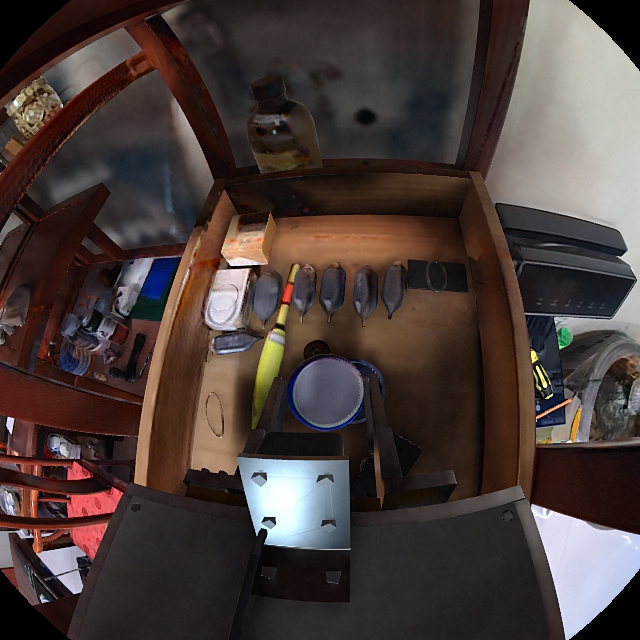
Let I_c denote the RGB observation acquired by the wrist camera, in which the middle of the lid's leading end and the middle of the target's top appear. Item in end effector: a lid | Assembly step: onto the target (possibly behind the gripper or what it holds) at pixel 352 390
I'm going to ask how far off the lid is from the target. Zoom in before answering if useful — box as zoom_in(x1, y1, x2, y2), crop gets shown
zoom_in(190, 250, 410, 470)
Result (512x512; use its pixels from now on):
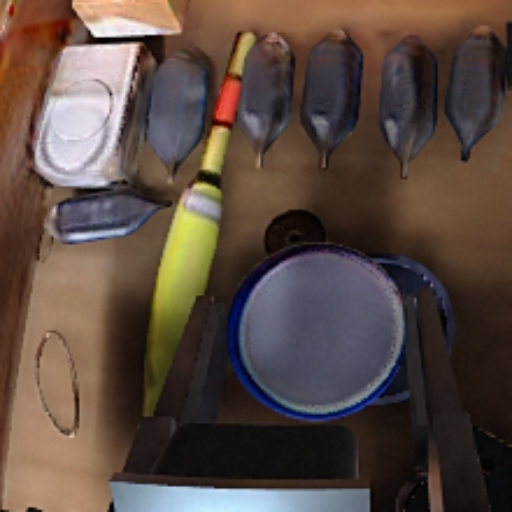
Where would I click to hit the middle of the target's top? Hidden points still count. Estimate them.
(377, 327)
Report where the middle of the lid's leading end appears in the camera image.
(316, 332)
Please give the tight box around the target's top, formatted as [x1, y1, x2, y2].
[300, 251, 455, 404]
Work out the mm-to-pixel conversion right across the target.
3.5
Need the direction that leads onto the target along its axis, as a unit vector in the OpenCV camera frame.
[0.15, 0.38, 0.91]
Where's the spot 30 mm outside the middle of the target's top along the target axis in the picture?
(372, 310)
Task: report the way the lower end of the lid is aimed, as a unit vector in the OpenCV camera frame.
[0.11, 0.46, 0.88]
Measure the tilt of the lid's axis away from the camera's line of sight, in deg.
13°
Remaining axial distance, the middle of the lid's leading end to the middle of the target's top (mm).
Hard to tell when looking along the axis: roughly 4 to 23 mm. A look from the side would settle it.
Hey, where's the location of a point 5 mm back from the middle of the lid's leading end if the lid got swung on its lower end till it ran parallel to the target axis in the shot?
(314, 329)
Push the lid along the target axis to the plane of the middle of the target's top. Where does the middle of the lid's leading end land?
(325, 341)
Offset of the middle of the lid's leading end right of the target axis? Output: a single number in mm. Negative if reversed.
-15.0
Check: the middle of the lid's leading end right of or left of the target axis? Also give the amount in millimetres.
left, 15.0 mm
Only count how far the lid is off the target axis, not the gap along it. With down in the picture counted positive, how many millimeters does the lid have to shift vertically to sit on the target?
-3.6 mm
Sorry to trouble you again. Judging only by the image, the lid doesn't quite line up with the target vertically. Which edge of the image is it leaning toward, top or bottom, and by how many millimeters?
Bottom, 3.6 mm
